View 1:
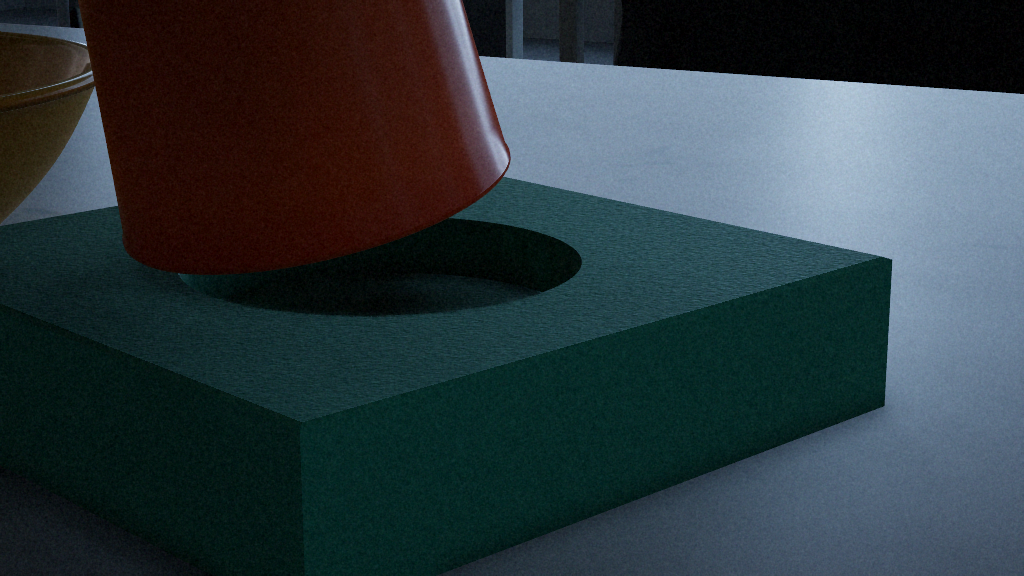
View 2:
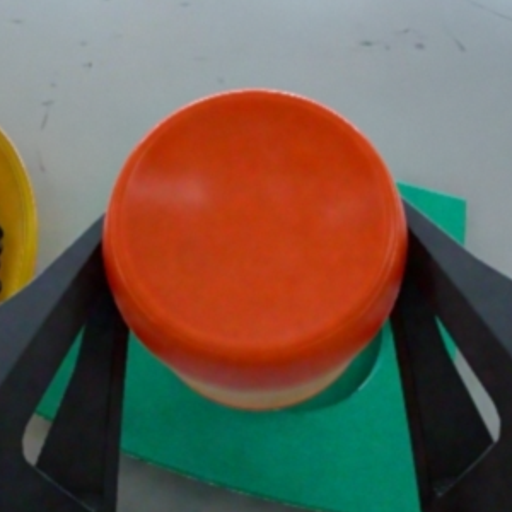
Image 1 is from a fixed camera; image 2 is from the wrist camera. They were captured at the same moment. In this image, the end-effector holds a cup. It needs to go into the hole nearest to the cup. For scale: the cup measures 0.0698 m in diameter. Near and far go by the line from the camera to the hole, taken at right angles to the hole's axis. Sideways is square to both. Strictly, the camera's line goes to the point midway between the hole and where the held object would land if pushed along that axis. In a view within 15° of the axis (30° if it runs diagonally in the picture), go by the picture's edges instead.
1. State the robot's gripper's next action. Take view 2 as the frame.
Tilt the cup's top 13° farther from the camera, pivoting on its bottom. Shift the cup 11.7 mm right and 5.0 mm farther from the camera. Then guide it straight in.

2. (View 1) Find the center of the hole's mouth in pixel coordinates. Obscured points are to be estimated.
(381,260)

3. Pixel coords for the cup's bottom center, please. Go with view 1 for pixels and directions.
(318,198)

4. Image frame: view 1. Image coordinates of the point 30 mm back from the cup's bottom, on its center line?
(278,35)

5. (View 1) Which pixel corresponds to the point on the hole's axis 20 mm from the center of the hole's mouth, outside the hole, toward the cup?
(378,148)

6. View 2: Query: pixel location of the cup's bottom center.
(258,302)

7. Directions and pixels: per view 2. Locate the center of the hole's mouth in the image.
(293,311)

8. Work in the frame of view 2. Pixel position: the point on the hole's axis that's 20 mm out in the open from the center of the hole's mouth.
(303,289)

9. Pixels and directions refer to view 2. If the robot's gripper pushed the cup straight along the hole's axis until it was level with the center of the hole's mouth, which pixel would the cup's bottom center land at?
(255,312)

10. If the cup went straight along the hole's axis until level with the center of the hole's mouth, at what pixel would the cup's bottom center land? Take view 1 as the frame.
(320,252)

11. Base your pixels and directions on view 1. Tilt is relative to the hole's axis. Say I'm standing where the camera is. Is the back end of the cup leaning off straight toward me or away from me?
Toward

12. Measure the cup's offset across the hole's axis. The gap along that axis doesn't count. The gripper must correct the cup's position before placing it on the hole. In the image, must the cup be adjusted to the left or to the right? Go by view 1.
To the right

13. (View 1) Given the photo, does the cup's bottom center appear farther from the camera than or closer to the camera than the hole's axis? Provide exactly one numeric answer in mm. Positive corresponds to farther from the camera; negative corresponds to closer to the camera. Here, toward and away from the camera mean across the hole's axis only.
+6.8
